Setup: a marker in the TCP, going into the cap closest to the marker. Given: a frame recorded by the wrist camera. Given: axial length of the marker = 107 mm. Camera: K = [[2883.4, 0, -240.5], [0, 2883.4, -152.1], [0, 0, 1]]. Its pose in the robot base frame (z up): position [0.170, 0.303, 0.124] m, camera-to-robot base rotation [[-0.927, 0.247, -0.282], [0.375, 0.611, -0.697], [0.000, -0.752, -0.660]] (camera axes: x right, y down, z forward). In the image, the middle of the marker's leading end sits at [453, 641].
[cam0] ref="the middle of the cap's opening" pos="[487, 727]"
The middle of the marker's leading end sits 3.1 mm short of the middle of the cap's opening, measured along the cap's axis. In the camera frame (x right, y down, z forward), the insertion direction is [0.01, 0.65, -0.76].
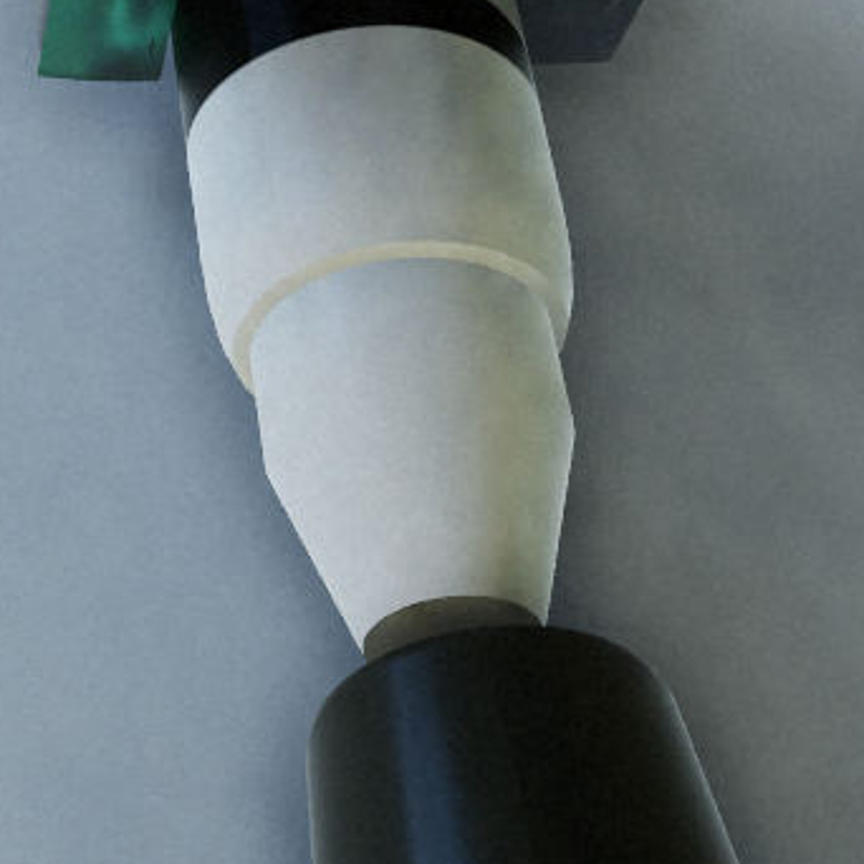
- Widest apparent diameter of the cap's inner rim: 335 px
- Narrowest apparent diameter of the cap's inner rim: 179 px
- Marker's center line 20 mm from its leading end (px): [386, 275]
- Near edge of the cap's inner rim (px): [467, 635]
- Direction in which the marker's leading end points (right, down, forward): [0.00, 0.71, -0.70]

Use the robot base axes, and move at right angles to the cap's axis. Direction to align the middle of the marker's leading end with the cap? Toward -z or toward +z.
-z

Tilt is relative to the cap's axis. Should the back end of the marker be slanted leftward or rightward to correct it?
It should be slanted leftward.

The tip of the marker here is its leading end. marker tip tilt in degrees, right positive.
-2

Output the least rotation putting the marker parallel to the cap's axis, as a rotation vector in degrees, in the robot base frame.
[4, -2, 1]

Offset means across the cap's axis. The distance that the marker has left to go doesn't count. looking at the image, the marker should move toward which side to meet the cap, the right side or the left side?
the right side

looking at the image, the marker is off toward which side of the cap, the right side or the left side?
the left side

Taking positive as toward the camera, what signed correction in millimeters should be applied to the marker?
-2.3 mm

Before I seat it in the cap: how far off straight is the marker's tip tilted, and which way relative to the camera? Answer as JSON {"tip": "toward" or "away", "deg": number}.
{"tip": "away", "deg": 4}

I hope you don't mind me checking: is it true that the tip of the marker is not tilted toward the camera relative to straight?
Yes

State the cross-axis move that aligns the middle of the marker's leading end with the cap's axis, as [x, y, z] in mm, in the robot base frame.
[-1.2, 0.5, -2.0]

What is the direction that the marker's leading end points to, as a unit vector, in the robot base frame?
[0.38, 0.92, -0.07]
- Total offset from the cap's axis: 2.4 mm
